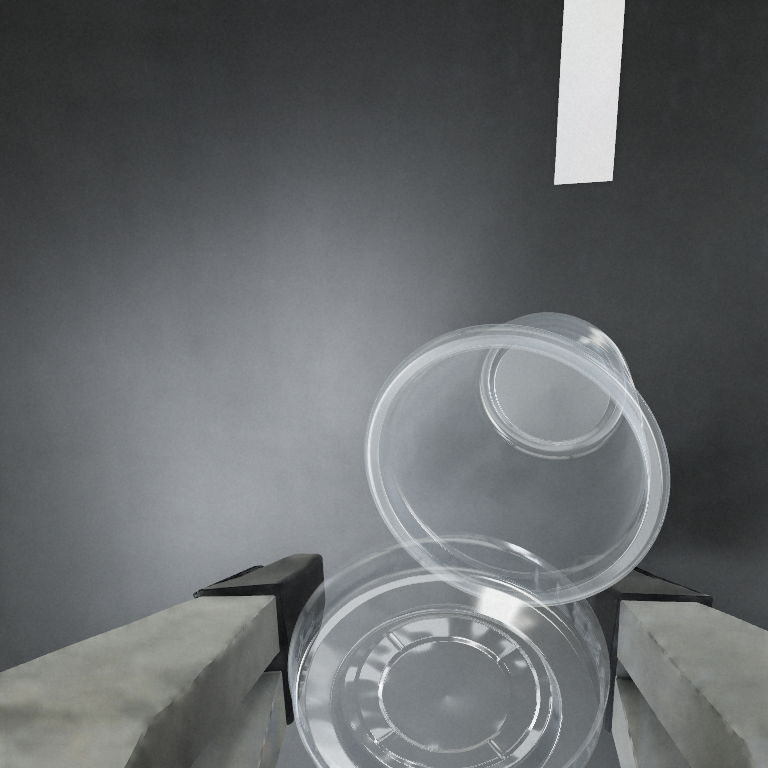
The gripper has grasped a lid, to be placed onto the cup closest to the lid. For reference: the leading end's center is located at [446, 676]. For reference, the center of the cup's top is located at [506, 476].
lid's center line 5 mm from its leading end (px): [446, 698]

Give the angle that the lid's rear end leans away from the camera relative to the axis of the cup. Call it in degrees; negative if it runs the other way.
-9.6

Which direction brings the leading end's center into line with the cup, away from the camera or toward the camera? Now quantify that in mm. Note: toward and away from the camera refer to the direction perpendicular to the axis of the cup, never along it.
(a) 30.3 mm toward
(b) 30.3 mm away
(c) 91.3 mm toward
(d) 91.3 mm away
a

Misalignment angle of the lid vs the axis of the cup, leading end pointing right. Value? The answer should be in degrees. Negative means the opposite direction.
-13.1

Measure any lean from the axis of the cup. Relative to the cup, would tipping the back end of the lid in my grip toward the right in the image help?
No
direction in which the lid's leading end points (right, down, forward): [0.07, -0.30, 0.95]
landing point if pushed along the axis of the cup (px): [461, 644]
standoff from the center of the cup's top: 7.9 mm
